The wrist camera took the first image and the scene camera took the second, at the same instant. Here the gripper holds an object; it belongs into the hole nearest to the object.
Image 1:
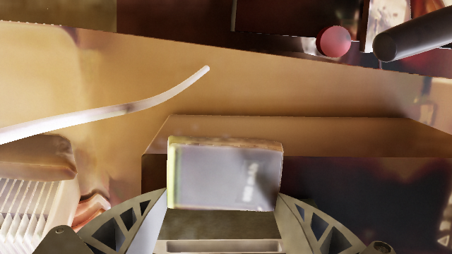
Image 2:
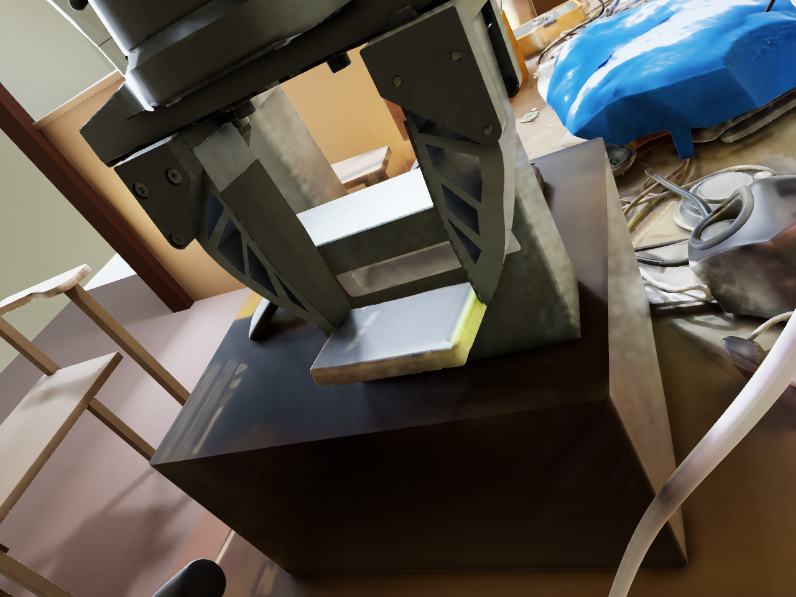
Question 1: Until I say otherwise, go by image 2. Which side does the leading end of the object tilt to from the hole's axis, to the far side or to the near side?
Far side
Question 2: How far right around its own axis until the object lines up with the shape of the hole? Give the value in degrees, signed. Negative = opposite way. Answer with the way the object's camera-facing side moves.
-1
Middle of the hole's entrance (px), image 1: (222, 246)
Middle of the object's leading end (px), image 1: (222, 208)
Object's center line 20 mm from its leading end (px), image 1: (222, 174)
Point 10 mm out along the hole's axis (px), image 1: (222, 229)
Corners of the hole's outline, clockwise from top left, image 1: (166, 241), (279, 240), (282, 251), (163, 252)
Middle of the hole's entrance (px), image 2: (423, 263)
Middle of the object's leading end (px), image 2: (413, 300)
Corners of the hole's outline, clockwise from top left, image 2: (350, 273), (492, 230), (502, 252), (363, 292)
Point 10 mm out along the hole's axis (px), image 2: (418, 279)
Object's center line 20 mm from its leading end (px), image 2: (399, 334)
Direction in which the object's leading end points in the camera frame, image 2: [0.26, -0.56, 0.79]
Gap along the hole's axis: 22.0 mm
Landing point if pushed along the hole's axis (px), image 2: (423, 263)
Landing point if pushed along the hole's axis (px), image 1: (222, 246)
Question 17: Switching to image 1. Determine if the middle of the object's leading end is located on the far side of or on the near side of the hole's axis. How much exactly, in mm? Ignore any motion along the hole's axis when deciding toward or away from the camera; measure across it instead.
0.2 mm to the far side
